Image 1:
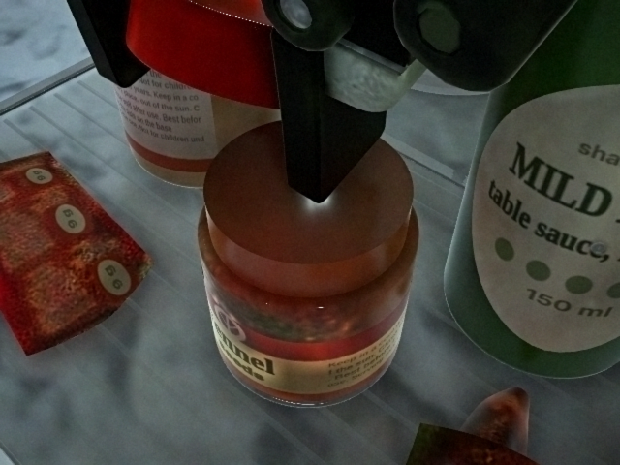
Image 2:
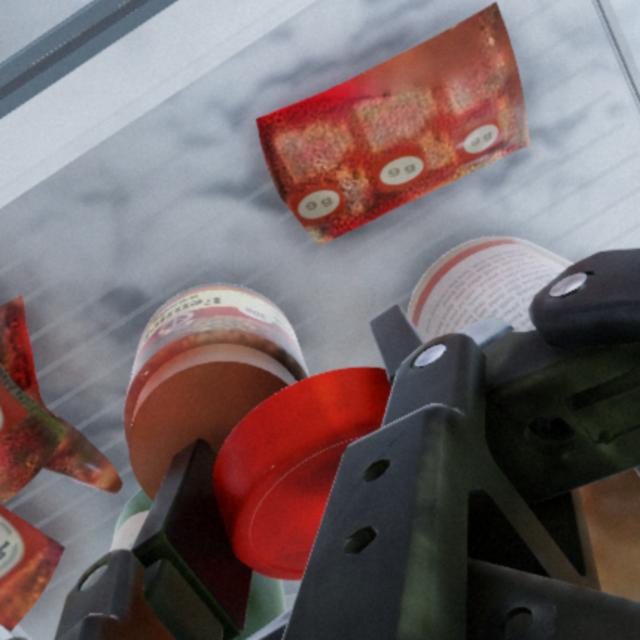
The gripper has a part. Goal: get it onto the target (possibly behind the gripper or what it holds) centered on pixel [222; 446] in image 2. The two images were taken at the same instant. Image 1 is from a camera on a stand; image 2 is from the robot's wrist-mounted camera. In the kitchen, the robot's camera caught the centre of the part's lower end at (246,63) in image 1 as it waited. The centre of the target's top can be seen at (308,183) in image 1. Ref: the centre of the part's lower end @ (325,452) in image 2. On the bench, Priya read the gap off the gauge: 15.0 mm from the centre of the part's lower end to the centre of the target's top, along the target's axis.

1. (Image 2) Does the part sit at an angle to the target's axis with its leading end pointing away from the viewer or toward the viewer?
Toward
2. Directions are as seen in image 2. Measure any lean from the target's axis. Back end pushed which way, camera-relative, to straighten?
Toward the camera.
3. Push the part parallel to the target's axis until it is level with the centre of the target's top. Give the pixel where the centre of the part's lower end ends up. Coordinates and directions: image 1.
(251,126)
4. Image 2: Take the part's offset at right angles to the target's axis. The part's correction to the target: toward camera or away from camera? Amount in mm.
Away from camera, 3.3 mm.
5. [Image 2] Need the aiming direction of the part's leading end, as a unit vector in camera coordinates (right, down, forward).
[-0.30, -0.56, 0.77]
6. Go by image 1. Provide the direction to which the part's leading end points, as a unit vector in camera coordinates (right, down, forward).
[-0.25, 0.84, 0.49]
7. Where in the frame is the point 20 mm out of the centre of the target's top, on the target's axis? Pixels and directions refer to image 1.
(308,95)
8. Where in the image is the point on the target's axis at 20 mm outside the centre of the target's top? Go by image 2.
(225,502)
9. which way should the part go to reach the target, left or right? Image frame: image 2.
left
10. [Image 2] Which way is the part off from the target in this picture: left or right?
right
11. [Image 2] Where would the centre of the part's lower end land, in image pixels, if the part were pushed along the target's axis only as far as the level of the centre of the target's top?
(313,415)
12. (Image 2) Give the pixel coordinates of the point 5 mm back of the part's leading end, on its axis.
(334,473)
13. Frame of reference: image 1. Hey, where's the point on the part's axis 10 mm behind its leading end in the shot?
(257,10)
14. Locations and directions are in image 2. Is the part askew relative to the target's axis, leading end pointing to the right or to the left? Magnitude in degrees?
Left, 9°
